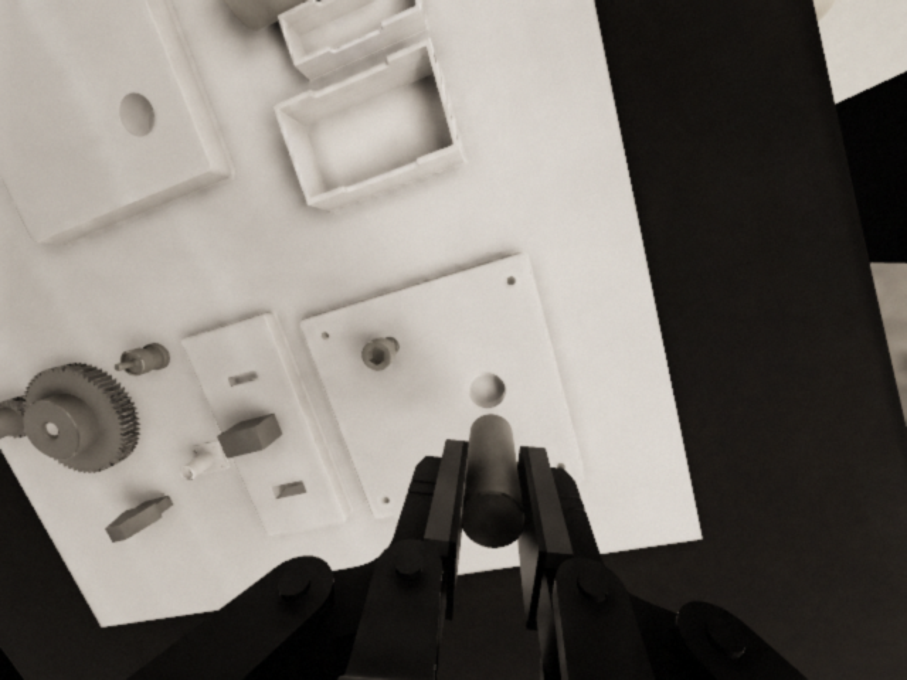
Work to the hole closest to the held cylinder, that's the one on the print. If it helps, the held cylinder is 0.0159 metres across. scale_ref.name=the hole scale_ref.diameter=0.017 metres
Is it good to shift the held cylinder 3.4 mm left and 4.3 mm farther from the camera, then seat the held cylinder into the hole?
No. That move goes the wrong way. Shift the held cylinder 3.4 mm left and 4.3 mm closer to the camera. Then guide it straight in.
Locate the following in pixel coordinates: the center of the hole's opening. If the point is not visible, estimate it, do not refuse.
(486, 390)
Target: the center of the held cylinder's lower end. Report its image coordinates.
(491, 433)
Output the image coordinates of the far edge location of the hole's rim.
(485, 408)
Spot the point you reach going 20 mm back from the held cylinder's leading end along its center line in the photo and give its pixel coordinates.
(491, 460)
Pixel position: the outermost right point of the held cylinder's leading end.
(512, 435)
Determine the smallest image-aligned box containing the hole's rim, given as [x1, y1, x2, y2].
[468, 372, 505, 408]
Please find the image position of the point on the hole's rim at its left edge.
(468, 388)
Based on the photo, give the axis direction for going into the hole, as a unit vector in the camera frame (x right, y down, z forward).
[0.13, -0.22, 0.97]
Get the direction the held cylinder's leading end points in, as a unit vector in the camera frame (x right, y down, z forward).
[0.09, -0.19, 0.98]
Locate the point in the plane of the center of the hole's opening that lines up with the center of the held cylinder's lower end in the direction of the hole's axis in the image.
(493, 400)
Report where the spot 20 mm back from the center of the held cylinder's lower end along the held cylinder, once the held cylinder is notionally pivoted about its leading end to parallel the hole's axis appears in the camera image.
(489, 462)
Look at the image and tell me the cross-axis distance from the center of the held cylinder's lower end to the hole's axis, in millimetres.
5.5
